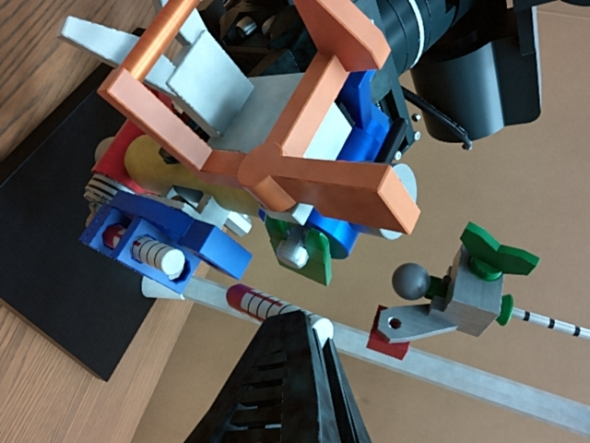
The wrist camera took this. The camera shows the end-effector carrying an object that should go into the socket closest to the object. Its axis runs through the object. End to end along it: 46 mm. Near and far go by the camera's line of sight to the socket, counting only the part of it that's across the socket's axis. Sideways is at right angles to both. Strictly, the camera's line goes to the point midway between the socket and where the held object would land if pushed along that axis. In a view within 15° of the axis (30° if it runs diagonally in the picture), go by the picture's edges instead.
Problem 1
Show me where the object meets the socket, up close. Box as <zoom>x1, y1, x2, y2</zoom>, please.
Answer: <zoom>130, 220, 320, 410</zoom>
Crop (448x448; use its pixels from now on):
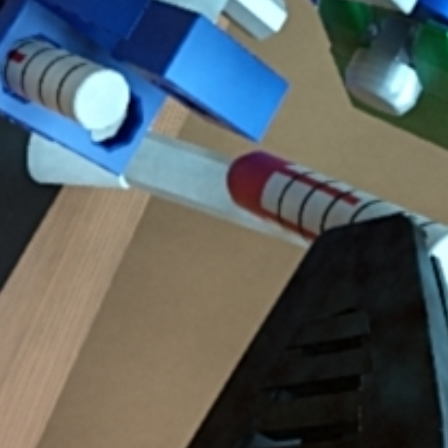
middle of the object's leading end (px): (244, 175)
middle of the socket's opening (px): (116, 120)
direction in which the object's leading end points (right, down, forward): [-0.63, -0.11, 0.77]
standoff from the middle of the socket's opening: 34.7 mm
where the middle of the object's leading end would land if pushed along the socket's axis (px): (109, 115)
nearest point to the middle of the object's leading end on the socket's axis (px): (251, 180)
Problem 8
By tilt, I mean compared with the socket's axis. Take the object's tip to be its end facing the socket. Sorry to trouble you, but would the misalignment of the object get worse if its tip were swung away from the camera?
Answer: Yes
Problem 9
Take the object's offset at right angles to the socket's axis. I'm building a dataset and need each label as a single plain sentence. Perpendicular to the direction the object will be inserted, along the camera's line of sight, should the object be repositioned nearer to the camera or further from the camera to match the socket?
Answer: It should be repositioned further from the camera.
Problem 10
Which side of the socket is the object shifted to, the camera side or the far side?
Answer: The camera side, 1.8 mm.
